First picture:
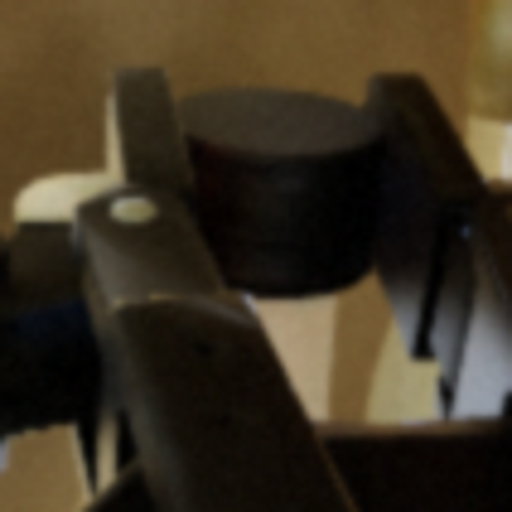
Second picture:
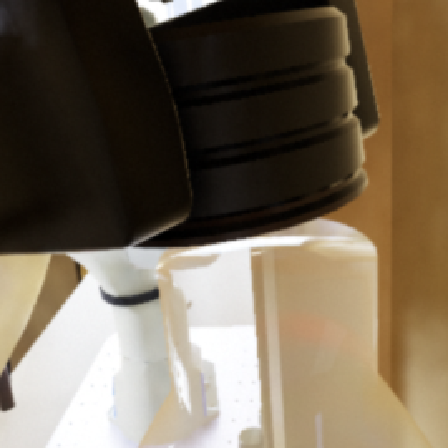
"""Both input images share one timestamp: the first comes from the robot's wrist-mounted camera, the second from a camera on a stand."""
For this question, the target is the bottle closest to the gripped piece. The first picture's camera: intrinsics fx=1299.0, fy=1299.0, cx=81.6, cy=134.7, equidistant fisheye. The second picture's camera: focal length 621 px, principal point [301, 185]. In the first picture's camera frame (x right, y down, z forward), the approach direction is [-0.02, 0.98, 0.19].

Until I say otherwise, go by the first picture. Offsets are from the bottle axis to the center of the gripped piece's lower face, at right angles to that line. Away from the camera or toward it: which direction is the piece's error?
Toward the camera.

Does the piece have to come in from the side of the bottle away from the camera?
No

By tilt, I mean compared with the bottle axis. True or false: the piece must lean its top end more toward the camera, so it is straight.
False

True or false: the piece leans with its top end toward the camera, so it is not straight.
True

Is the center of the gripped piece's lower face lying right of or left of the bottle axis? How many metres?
Right, 0.002 m

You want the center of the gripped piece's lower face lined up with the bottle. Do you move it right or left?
Left

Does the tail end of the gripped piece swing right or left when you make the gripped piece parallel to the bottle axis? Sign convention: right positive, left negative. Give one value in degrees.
-1
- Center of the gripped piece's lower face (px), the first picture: [263, 252]
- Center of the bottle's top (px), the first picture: [244, 294]
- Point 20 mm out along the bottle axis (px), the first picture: [252, 151]
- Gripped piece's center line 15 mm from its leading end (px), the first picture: [271, 146]
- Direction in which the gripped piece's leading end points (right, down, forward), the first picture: [-0.02, 0.95, 0.32]
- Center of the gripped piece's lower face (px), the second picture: [235, 200]
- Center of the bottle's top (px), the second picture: [267, 255]
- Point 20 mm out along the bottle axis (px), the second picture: [256, 80]
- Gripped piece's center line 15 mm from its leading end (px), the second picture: [209, 65]
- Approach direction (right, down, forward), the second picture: [0.04, 0.95, 0.32]
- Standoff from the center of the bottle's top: 0.007 m
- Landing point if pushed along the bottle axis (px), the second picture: [239, 255]
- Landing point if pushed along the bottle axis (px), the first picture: [260, 300]

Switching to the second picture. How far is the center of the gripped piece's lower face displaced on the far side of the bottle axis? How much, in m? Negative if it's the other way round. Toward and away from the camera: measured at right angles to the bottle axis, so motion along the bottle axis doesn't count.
0.000

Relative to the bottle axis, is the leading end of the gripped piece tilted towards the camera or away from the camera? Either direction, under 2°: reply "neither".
Towards
